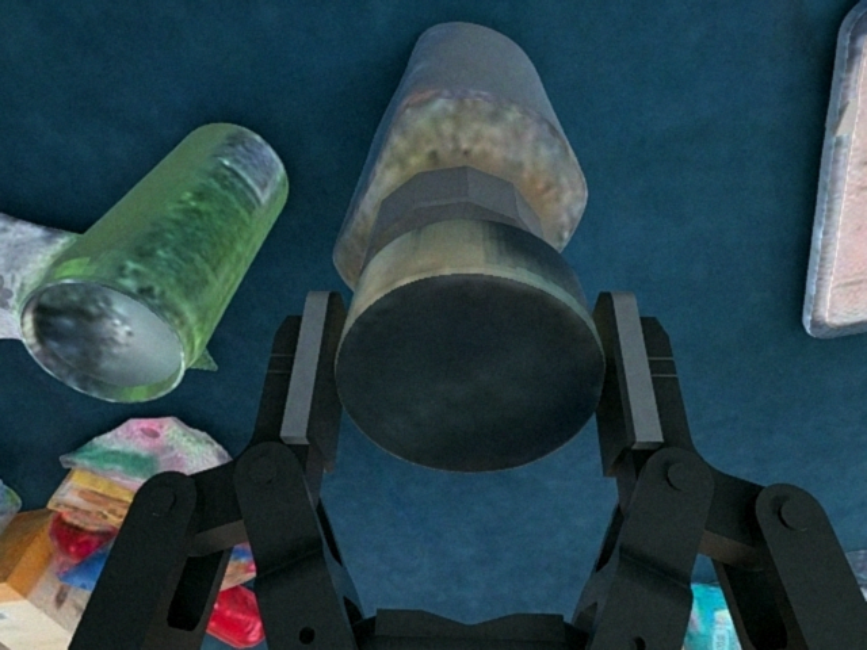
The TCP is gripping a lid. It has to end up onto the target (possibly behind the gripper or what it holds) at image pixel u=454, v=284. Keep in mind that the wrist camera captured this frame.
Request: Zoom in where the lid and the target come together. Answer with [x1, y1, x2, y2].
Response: [250, 120, 650, 520]
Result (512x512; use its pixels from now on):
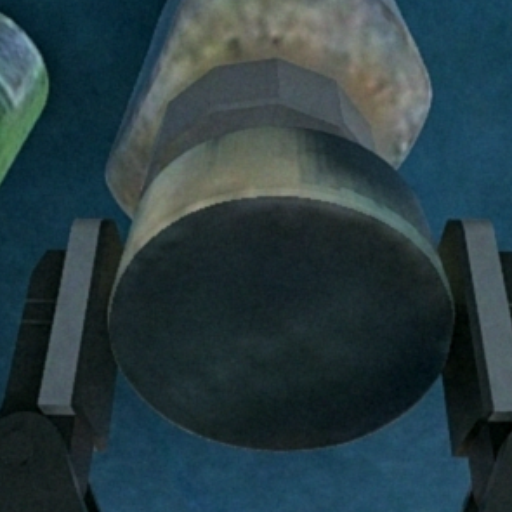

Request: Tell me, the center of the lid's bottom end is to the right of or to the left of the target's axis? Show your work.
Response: Leading end at (277, 261), target at (261, 210)
Gap along the axis ≈ 19.5 mm
Pushed straight on, it lands at (276, 208)
Its miss has a component of 15.2 px to the right
Scale that way ≈ 4.45 px/mm
Offset = 15.2 / 4.45 = 3.4 mm
Final answer: Right
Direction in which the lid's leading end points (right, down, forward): [0.04, -0.59, 0.80]
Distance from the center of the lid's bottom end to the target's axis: 3.4 mm
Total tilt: 1°
